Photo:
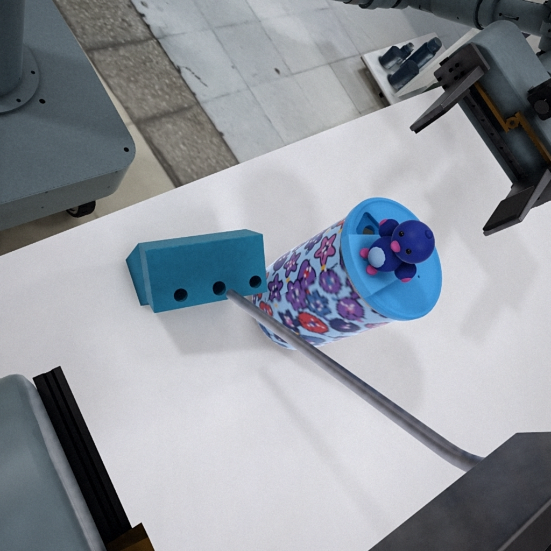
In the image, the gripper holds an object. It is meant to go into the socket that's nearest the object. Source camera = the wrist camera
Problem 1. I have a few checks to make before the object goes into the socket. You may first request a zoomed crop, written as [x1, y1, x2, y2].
[180, 240, 280, 340]
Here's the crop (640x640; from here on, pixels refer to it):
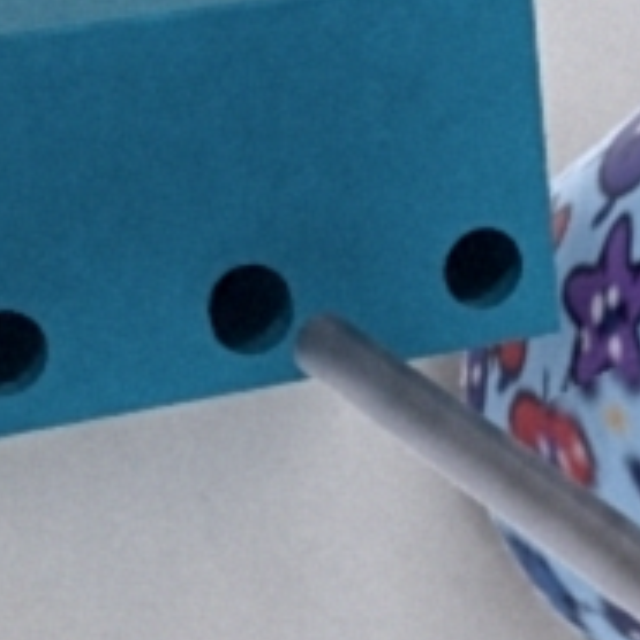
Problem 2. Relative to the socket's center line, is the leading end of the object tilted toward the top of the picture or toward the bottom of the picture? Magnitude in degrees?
Up, 7 deg
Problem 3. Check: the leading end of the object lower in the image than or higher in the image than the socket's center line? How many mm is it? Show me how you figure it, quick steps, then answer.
Leading end at (321, 342), socket at (251, 309)
Gap along the axis ≈ 24.9 mm
Pushed straight in, it lands at (243, 284)
Its miss has a component of 26.1 px toward the top of the picture
Scale that way ≈ 9.87 px/mm
Offset = 26.1 / 9.87 = 2.6 mm
Answer: Higher, 2.6 mm
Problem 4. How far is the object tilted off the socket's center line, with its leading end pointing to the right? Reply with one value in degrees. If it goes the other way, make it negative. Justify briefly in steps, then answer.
Leading end at (321, 342)
30 mm back along its center line: (500, 460)
If it were straight, that would be at (434, 428)
The difference has a component of 69.2 px to the right
At about 11.59 px/mm, that's 69.2 / 11.59 = 6.0 mm
Its tail end leans asin(6.0 / 30) = 12° that way, so its leading end points to the left
Answer: -12
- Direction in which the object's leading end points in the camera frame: [-0.57, -0.29, 0.77]
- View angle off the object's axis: 36 deg
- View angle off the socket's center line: 21 deg
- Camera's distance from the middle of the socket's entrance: 28.6 cm
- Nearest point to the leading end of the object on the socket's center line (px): (329, 370)
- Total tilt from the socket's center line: 14 deg
